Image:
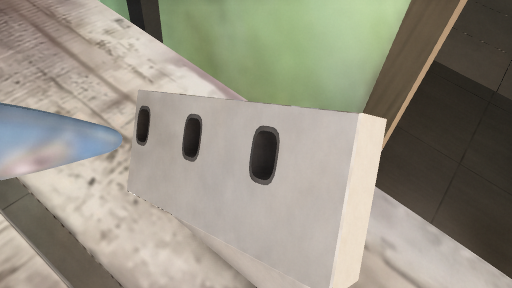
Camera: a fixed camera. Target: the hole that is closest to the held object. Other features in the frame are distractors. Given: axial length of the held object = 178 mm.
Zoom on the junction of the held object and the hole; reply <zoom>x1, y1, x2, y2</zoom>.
<zoom>10, 48, 250, 288</zoom>
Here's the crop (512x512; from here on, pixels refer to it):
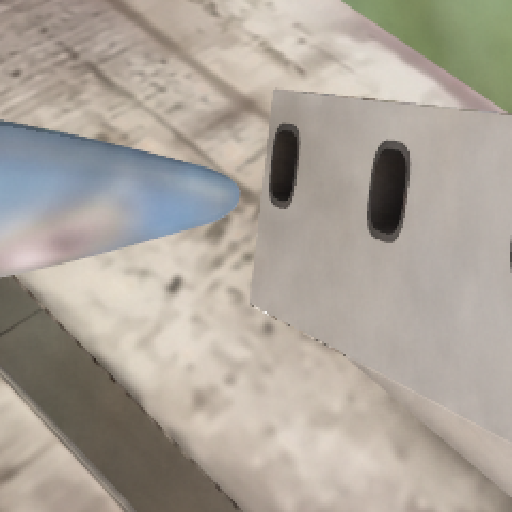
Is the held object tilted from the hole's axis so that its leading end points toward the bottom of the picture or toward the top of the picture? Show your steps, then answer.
Leading end at [237, 194]
20 mm back along its center line: [70, 197]
If it were straight, that would be at [71, 187]
The difference has a component of 10.4 px toward the bottom of the picture
At about 8.58 px/mm, that's 10.4 / 8.58 = 1.2 mm
Its back end leans asin(1.2 / 20) = 3° that way, so its leading end points toward the top of the picture
So: Up
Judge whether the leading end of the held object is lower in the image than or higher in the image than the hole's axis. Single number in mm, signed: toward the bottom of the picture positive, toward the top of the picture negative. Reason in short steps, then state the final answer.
Leading end at [237, 194], hole at [388, 191]
Gap along the axis ≈ 25.4 mm
Pushed straight in, it lands at [386, 200]
Its miss has a component of 9.6 px toward the bottom of the picture
Scale that way ≈ 6.02 px/mm
Offset = 9.6 / 6.02 = 1.6 mm
So: 1.6
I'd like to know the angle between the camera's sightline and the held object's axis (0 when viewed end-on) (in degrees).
64
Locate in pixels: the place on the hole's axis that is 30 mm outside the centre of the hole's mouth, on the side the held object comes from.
[206, 181]
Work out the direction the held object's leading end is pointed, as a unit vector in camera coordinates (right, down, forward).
[0.67, -0.03, 0.75]
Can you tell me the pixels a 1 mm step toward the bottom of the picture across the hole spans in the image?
6.0
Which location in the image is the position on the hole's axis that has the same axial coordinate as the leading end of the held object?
[239, 182]
